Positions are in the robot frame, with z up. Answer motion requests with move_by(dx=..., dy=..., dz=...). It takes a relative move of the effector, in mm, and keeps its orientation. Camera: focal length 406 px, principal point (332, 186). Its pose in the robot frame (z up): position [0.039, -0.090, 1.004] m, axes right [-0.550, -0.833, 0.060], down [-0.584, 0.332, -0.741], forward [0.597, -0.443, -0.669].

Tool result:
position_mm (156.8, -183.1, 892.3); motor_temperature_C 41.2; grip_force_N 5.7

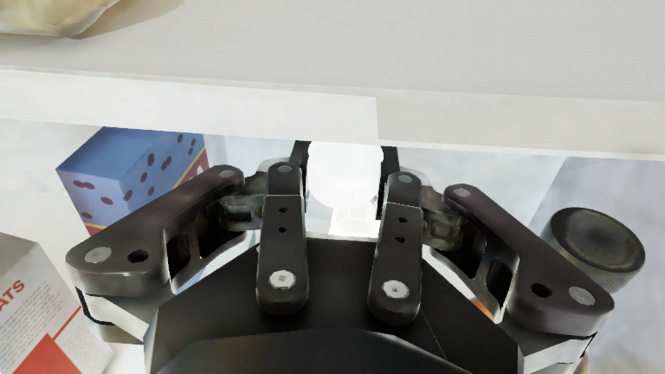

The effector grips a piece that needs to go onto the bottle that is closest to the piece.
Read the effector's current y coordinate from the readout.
-183.1 mm

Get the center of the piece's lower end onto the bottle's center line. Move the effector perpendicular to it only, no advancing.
move_by(dx=-3.1, dy=-8.4, dz=0.0)

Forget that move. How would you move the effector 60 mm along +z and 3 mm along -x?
move_by(dx=-3.0, dy=0.0, dz=60.0)
